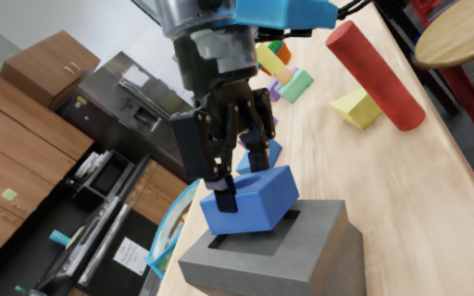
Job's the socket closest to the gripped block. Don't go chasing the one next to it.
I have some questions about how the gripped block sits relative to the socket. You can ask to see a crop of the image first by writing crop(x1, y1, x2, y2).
crop(160, 86, 370, 296)
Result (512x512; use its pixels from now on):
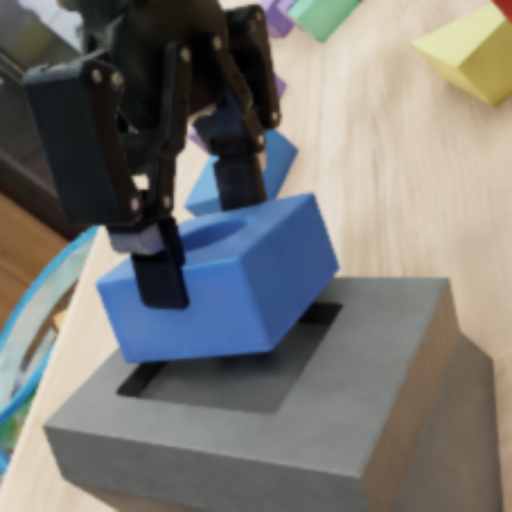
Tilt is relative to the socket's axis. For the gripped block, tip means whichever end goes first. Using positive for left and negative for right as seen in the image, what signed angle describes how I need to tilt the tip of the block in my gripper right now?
4.2°
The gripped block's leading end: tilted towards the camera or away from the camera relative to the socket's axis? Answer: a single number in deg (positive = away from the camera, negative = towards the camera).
-8.8
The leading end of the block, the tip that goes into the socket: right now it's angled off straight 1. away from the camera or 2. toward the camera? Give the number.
2
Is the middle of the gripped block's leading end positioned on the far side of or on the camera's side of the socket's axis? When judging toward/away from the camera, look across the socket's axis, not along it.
Far side
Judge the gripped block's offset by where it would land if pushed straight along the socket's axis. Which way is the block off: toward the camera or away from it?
Away from the camera, 8.3 mm.
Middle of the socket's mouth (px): (231, 348)
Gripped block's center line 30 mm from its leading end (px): (211, 252)
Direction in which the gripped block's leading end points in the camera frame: [0.35, 0.93, 0.12]
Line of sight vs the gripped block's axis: 70.7°
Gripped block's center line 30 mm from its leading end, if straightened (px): (217, 254)
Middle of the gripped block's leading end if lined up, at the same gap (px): (225, 327)
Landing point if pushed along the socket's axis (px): (241, 334)
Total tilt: 9.8°
